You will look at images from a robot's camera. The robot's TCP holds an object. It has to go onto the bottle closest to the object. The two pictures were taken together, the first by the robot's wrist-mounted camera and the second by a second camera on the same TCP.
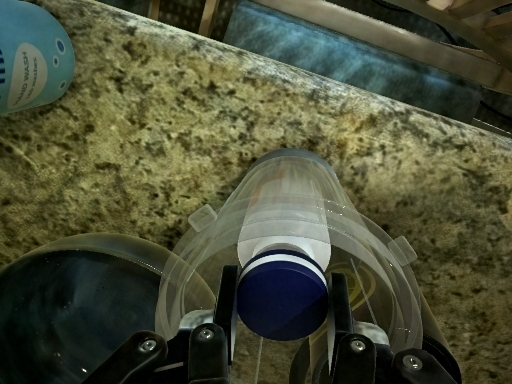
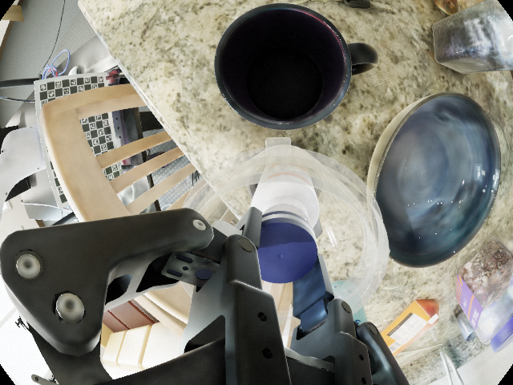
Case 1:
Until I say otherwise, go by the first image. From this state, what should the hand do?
Swing the object's rear end 5° toward the camera, pivoting on its leading end. Shift the object 2.2 mm away from the camera. Then push it straight on.

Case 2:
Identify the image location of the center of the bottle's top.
(282, 271)

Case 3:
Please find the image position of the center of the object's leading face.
(282, 286)

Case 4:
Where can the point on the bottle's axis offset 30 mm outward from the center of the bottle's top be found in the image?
(280, 309)

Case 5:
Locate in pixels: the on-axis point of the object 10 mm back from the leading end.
(281, 301)

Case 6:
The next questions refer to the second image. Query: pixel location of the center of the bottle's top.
(284, 226)

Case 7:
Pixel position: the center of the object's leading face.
(280, 242)

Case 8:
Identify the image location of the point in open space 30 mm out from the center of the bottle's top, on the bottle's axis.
(282, 256)

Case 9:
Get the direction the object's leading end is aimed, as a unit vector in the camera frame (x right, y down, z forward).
[0.10, -0.30, 0.95]

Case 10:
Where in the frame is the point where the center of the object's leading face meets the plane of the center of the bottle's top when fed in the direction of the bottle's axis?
(281, 228)

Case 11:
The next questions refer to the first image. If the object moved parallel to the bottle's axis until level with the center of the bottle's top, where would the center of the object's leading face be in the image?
(283, 267)
